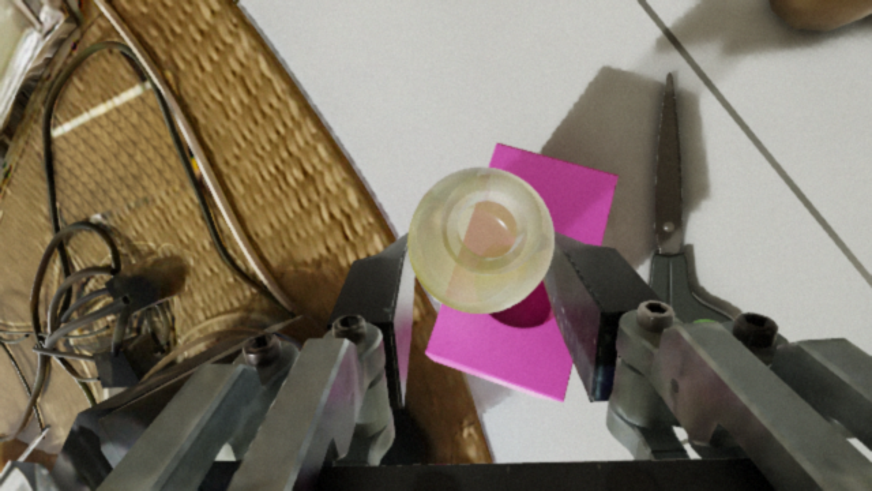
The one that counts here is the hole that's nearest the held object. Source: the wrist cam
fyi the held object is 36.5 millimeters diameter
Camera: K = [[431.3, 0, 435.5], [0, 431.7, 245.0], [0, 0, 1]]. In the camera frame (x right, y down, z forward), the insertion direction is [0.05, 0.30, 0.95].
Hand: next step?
Swing the held object's tail end 5.0° left and 12.0° to the far side, pivoting on its leading end. Shift the held object 22.3 mm right and 2.0 mm to the near side. Then slide it straight in.
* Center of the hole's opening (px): (521, 280)
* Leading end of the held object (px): (469, 255)
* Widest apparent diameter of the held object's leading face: 86 px
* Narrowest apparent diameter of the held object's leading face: 85 px
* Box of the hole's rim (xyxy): [474, 236, 569, 327]
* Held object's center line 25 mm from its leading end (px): (472, 251)
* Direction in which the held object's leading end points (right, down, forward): [0.04, 0.08, 1.00]
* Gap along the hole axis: 6.0 mm
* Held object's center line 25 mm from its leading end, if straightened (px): (470, 234)
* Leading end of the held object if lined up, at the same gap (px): (523, 277)
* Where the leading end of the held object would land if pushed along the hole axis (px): (469, 259)
